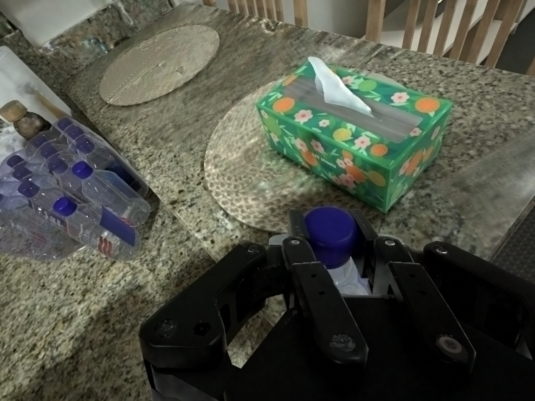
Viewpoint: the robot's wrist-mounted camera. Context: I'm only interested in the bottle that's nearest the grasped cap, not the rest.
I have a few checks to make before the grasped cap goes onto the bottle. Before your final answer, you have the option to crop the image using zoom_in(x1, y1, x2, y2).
zoom_in(280, 210, 380, 310)
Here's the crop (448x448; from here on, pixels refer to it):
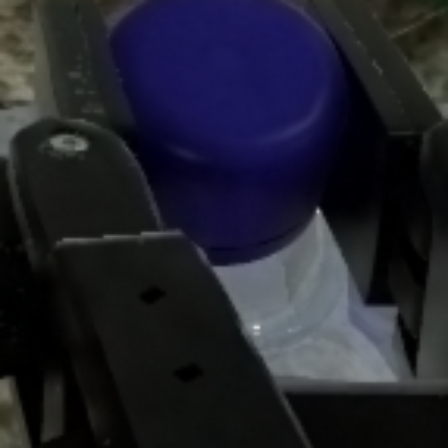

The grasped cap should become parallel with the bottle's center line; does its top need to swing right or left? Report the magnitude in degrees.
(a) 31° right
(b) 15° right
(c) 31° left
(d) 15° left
d

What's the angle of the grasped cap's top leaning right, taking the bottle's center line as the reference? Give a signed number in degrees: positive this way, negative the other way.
15

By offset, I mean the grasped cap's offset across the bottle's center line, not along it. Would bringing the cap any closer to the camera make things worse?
Yes

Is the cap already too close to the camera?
Yes

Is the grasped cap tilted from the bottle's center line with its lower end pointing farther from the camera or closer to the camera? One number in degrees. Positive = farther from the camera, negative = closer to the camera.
-8

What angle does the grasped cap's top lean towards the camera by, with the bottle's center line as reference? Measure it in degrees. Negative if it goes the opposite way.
-8
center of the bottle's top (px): (227, 199)
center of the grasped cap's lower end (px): (203, 165)
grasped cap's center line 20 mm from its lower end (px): (225, 64)
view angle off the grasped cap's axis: 36°
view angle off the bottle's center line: 24°
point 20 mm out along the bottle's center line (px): (213, 138)
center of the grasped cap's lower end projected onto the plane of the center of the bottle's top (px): (220, 233)
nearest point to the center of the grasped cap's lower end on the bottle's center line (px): (211, 128)
